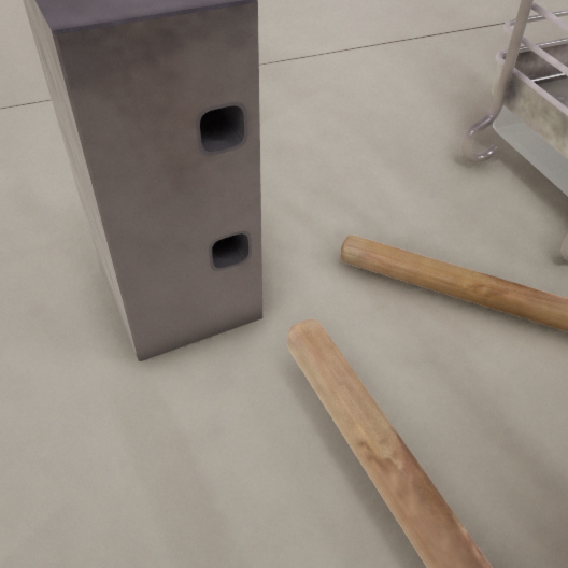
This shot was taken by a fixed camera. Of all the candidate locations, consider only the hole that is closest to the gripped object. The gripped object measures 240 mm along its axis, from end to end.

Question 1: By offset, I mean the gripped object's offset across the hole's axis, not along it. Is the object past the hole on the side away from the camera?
No

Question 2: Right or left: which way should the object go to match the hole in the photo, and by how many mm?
Left, 3.5 mm

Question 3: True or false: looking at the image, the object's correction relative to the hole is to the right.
False

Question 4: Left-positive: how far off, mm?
-3.5 mm
